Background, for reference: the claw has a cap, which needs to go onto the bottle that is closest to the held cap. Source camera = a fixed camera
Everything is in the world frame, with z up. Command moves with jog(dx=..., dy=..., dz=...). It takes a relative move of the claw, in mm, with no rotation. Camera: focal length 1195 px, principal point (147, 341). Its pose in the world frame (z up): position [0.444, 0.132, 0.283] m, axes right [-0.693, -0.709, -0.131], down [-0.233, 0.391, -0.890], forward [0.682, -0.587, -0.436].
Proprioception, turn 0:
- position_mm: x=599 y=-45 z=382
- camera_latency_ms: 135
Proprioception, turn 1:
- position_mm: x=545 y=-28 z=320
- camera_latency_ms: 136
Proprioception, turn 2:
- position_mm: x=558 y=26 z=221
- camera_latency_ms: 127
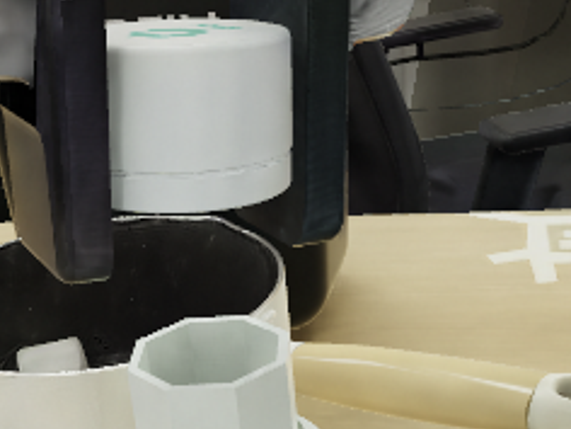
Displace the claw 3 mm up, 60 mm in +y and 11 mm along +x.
jog(dx=11, dy=60, dz=3)
